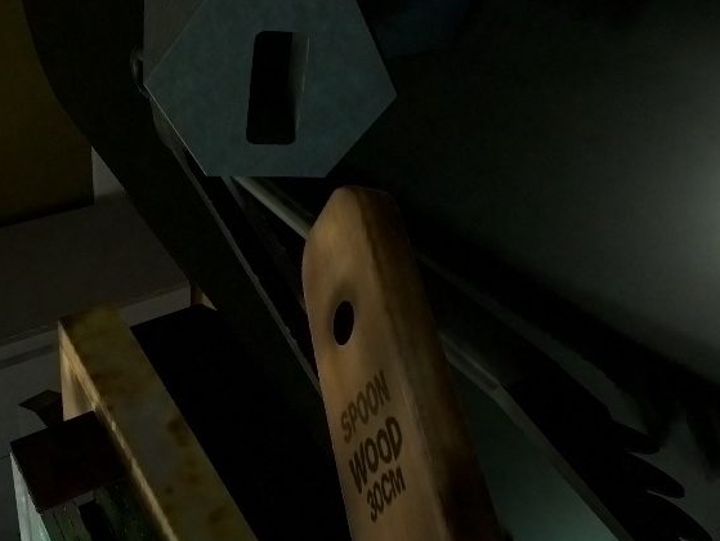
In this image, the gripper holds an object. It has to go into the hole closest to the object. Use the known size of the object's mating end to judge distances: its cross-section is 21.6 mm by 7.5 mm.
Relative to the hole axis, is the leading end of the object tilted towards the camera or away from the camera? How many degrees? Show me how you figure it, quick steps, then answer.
If it were straight, the object would be seen about 42° from end-on
It's seen about 49° from end-on
Its tail end leans 49 - 42 = 7° away from the camera, so its leading end points towards the camera
Answer: towards, 7 deg
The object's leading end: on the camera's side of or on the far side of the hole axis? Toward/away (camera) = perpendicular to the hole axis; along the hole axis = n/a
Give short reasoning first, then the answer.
Leading end at (340, 210), hole at (276, 90)
Gap along the axis ≈ 29.9 mm
Pushed straight in, it lands at (313, 104)
Its miss has a component of 20.8 px away from the camera
Scale that way ≈ 4.69 px/mm
Offset = 20.8 / 4.69 = 4.4 mm
Answer: far side
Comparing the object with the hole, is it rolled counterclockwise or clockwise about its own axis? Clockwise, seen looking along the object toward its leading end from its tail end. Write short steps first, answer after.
Across its leading end, its midline runs from (319, 207) to (360, 214)
Matched to the hole, that would run from (317, 211) to (362, 210)
So it's rolled about 15° clockwise
Answer: clockwise
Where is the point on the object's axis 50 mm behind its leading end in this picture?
(417, 521)
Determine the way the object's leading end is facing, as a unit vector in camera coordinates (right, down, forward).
[-0.23, -0.72, 0.65]
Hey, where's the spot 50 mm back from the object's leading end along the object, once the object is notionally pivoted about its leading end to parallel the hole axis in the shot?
(411, 497)
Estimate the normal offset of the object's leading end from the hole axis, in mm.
7.3 mm
